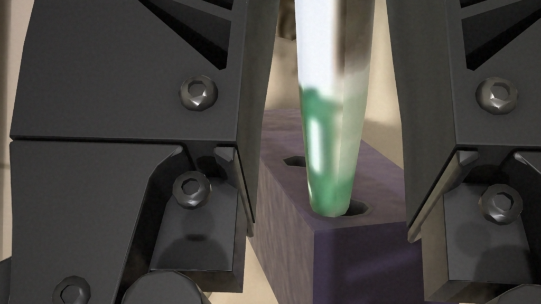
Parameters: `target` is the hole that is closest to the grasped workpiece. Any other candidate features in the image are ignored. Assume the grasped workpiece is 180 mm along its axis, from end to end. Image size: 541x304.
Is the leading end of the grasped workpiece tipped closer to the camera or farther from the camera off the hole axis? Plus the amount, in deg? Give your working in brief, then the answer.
If it were straight, the grasped workpiece would be seen about 68° from end-on
It's seen about 44° from end-on
Its tail end leans 68 - 44 = 24° closer to the camera, so its leading end points farther from the camera
Answer: Farther, 24 degrees

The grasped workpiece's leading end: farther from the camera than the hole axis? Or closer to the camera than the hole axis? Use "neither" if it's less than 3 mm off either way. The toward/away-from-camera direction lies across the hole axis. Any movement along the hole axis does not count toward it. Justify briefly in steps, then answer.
Leading end at (329, 206), hole at (342, 207)
Gap along the axis ≈ 2.5 mm
Pushed straight in, it lands at (329, 216)
Its miss has a component of 9.8 px closer to the camera
Scale that way ≈ 1.61 px/mm
Offset = 9.8 / 1.61 = 6.1 mm
Answer: Closer

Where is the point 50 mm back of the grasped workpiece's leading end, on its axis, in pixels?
(333, 16)

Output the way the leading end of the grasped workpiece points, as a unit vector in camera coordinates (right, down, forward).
[0.05, 0.76, 0.65]
